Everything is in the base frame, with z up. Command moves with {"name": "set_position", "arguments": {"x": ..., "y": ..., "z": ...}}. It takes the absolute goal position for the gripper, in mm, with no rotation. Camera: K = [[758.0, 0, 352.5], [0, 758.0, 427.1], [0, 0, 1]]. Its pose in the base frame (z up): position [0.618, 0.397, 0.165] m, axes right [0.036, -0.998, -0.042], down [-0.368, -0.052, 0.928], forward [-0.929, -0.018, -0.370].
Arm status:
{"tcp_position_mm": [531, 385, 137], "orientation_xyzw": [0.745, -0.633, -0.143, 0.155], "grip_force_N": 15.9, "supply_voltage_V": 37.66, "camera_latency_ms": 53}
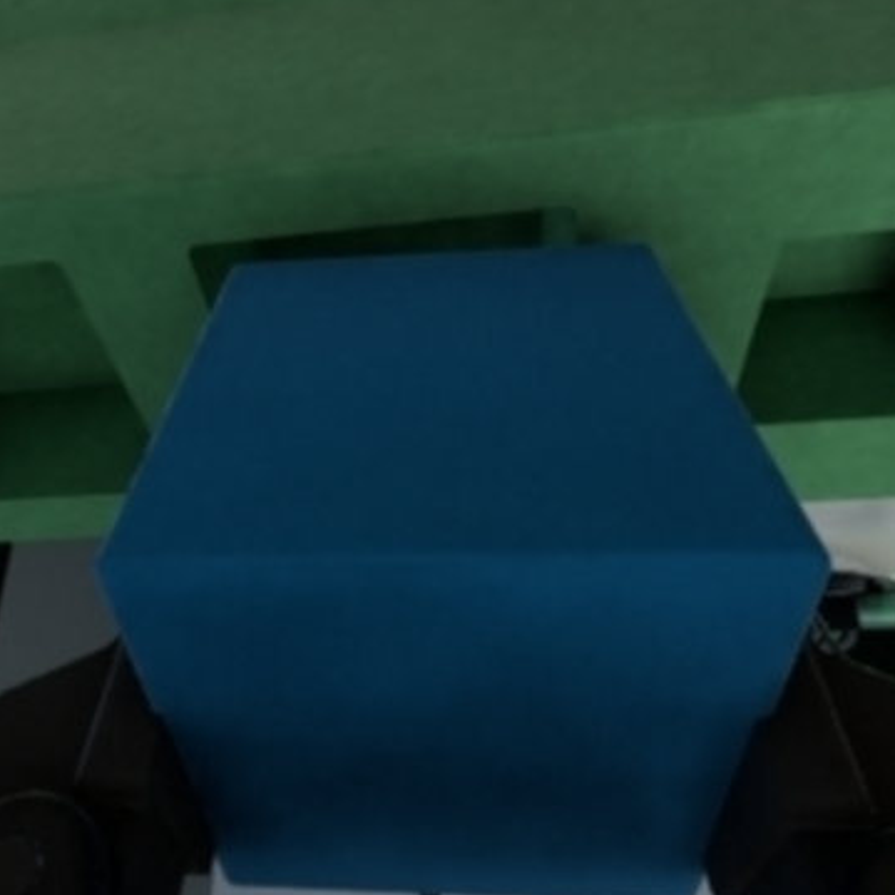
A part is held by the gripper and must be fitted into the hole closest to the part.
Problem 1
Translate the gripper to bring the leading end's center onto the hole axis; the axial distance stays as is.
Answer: {"name": "set_position", "arguments": {"x": 528, "y": 391, "z": 138}}
